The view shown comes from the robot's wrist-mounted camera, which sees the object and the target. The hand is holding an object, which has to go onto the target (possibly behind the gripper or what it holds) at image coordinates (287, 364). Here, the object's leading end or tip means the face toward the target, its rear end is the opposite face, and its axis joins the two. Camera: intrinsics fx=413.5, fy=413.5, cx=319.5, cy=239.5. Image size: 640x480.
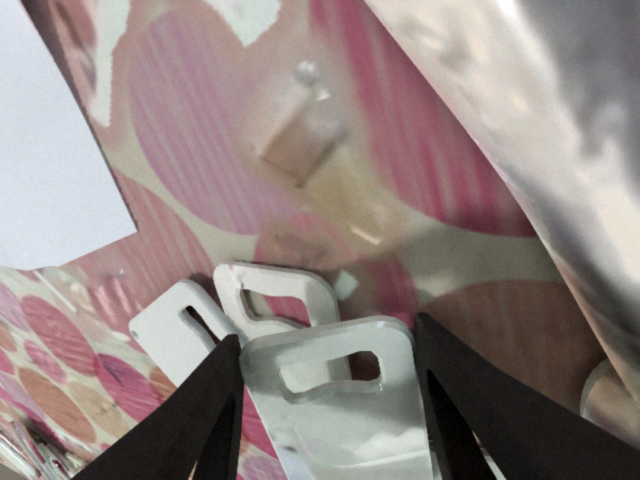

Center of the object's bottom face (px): x=345, y=420
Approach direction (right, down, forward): [0.44, -0.49, 0.75]
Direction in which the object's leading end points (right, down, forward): [-0.02, -0.51, 0.86]
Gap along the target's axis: 13.5 mm
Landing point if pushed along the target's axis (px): x=361, y=388
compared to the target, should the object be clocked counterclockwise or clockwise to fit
clockwise
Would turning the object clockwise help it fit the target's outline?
Yes.
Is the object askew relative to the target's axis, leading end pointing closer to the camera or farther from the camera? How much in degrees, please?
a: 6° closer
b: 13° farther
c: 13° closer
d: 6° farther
b
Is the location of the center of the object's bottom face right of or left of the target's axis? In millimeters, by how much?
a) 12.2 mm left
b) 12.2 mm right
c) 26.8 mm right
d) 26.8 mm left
c
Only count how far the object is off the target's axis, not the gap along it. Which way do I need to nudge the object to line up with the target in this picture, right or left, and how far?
Left, 26.8 mm
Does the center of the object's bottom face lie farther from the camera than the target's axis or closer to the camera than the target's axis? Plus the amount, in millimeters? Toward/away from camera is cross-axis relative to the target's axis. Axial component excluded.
12.9 mm closer
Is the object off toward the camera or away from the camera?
toward the camera
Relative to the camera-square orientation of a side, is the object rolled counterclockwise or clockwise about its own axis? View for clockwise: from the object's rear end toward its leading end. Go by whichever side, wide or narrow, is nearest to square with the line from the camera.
Counterclockwise
